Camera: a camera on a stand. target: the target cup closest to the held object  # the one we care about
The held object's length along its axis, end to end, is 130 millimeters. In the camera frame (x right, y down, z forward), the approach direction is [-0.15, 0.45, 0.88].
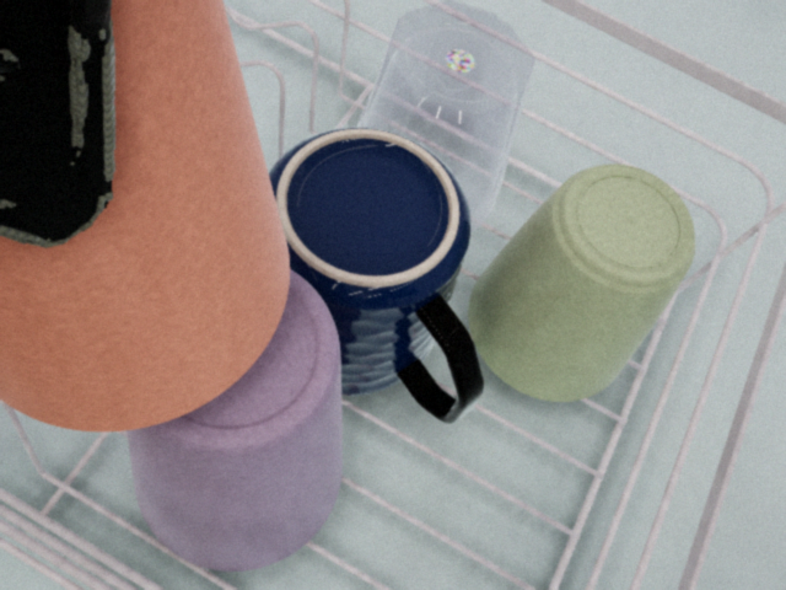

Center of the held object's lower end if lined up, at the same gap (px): [230, 324]
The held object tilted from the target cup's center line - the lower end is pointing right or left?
Right
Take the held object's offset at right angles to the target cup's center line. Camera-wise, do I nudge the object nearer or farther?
nearer
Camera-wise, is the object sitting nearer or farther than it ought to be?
farther
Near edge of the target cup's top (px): [254, 445]
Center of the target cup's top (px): [232, 344]
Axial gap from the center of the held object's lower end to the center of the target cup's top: 13.1 mm
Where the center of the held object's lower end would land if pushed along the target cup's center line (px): [132, 296]
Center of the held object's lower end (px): [126, 274]
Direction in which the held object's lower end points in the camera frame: [-0.07, 0.44, 0.89]
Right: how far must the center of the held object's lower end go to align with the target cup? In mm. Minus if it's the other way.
+23.8
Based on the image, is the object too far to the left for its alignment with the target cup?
Yes
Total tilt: 4°
